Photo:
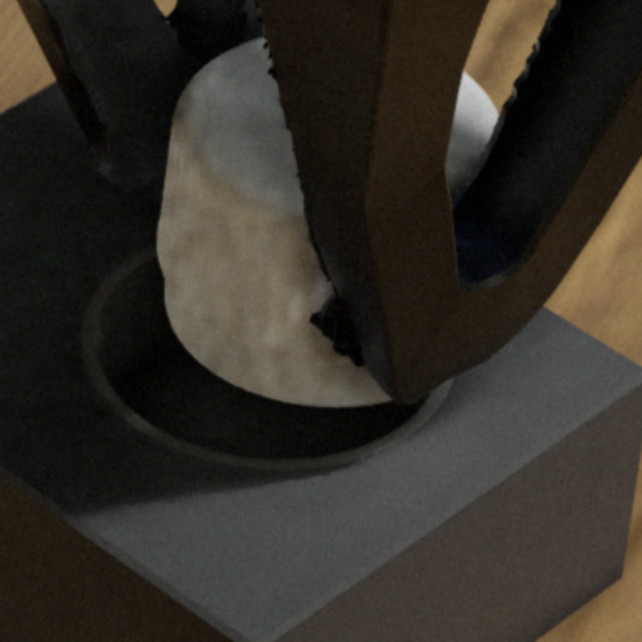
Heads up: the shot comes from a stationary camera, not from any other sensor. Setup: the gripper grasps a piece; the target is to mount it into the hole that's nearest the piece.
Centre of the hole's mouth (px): [268, 343]
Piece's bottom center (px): [323, 305]
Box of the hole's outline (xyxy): [95, 233, 442, 459]
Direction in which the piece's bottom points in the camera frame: [-0.03, 0.76, 0.64]
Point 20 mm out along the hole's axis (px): [281, 169]
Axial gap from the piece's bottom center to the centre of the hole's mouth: 2.3 mm
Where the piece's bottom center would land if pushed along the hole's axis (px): [321, 325]

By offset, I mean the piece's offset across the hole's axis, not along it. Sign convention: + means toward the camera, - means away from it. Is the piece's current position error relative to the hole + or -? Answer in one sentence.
The error is -.

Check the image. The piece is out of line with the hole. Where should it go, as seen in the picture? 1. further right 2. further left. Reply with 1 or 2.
2

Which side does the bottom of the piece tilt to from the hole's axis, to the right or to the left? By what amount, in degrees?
0.0°
